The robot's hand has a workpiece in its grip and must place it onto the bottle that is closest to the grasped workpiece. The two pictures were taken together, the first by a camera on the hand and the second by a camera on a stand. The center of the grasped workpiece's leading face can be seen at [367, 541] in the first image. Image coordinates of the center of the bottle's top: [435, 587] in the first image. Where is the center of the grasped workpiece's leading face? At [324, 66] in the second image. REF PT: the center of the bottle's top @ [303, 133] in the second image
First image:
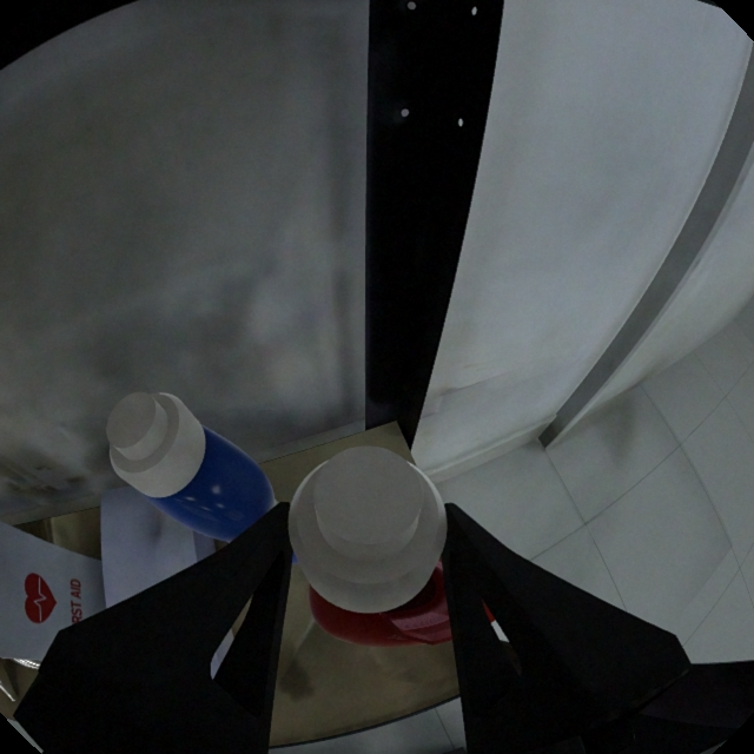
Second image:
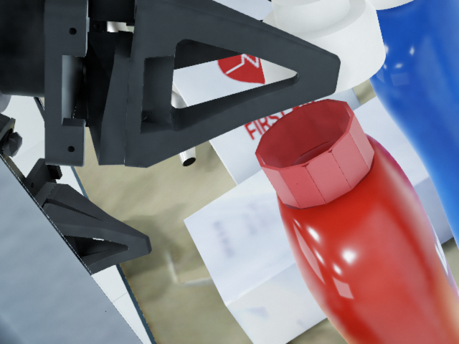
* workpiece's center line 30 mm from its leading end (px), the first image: [366, 497]
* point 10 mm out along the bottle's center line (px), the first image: [441, 587]
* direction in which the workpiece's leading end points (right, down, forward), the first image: [-0.02, 0.75, 0.67]
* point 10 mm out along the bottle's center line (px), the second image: [292, 113]
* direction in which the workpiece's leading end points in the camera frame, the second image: [0.25, 0.80, 0.55]
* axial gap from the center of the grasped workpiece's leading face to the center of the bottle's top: 10.2 mm
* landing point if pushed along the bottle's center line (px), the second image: [335, 86]
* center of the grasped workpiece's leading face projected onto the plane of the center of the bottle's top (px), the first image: [367, 545]

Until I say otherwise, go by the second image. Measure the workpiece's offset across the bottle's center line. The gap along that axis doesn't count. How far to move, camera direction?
20.0 mm toward the camera.

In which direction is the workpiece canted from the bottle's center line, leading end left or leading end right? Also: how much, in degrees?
left, 13°

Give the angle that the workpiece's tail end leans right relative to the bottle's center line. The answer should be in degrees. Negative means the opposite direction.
+13

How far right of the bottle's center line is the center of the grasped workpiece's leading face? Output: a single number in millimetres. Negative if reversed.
+19.2

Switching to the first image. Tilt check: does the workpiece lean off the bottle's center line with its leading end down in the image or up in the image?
down

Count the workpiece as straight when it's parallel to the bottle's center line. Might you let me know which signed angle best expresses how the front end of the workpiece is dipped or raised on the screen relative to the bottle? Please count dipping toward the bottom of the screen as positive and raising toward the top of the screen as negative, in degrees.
+13°
